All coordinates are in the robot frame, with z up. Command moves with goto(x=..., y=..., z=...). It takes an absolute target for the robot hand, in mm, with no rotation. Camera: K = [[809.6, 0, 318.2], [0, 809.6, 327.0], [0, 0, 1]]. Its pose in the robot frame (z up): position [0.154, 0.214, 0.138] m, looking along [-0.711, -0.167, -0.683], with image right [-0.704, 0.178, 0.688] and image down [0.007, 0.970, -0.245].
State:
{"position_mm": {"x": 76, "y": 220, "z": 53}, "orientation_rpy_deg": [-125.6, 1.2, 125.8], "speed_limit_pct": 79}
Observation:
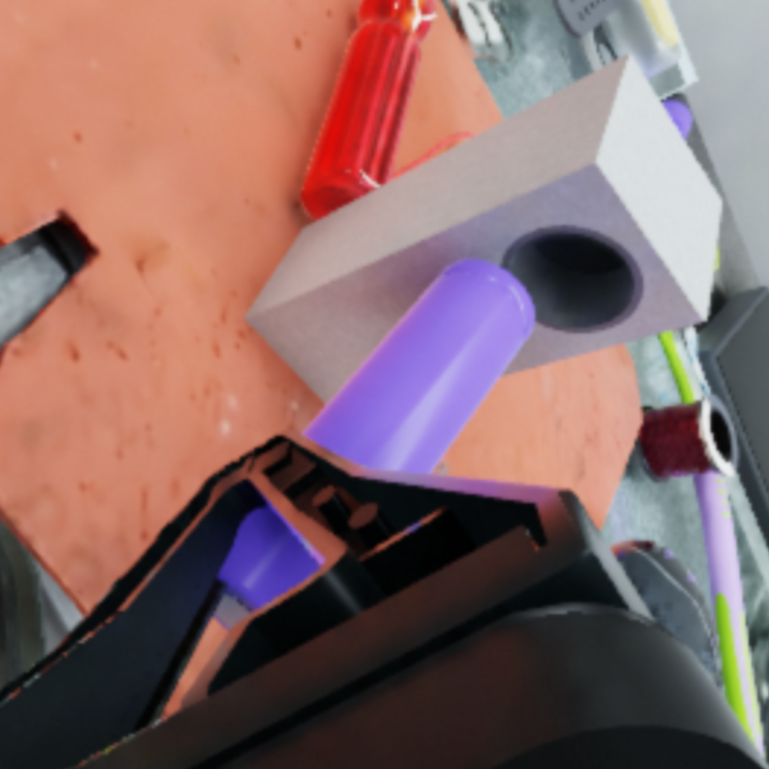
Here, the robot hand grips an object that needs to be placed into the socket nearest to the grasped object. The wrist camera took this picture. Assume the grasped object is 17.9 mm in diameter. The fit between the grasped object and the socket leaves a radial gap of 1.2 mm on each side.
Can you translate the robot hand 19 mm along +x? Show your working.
Now at {"x": 76, "y": 220, "z": 53}
Move by {"x": 19, "y": 0, "z": 0}
x: 76 + 19 = 95
y: 220 + 0 = 220
z: 53 + 0 = 53
Answer: goto(x=95, y=220, z=53)
